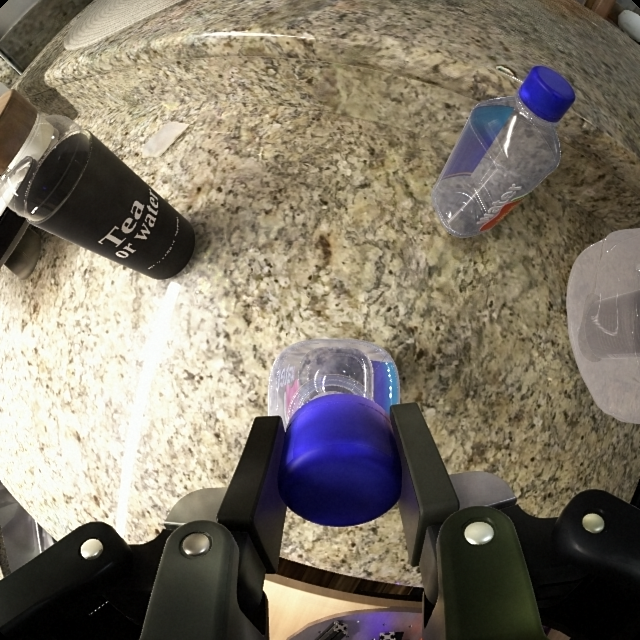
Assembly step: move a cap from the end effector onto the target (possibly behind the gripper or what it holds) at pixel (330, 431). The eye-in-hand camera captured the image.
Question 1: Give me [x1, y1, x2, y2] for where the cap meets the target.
[240, 330, 430, 520]
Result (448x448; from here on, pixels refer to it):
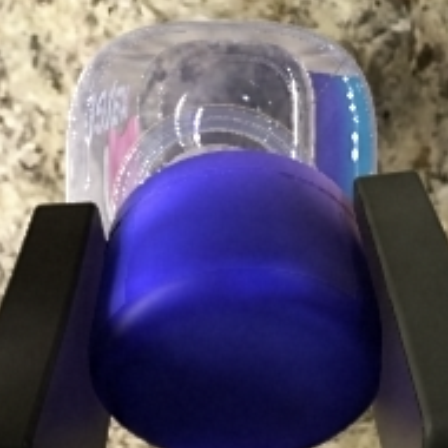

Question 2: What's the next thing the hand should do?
Tilt the cap's rear end 23° up in the image, pivoting on its leading end. Move the cap 2.9 mm left. Then guide it straight on.

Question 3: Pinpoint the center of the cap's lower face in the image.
(235, 257)

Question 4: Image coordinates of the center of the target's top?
(214, 238)

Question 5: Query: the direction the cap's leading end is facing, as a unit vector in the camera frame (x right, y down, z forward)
[0.03, -0.28, 0.96]

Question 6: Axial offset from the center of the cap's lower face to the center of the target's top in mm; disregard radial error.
Hard to tell when looking along the axis: probably 4 to 15 mm. A look from the side would help.

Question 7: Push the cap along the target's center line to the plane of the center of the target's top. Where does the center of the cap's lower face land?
(236, 240)
